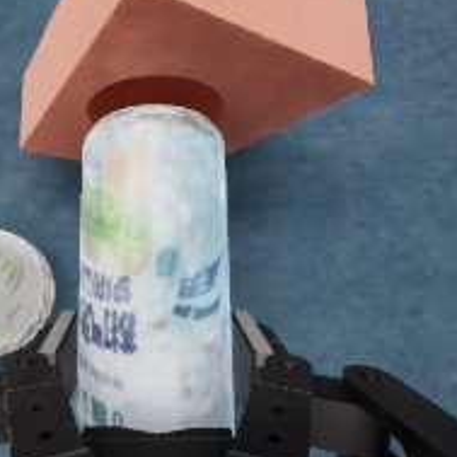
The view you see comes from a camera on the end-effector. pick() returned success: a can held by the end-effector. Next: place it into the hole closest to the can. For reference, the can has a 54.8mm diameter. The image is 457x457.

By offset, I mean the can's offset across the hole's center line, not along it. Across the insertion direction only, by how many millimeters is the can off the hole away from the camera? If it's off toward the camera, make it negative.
-8.7 mm
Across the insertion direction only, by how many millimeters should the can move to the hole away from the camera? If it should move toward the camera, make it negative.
+8.7 mm
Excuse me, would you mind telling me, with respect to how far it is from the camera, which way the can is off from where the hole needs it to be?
Too near the camera
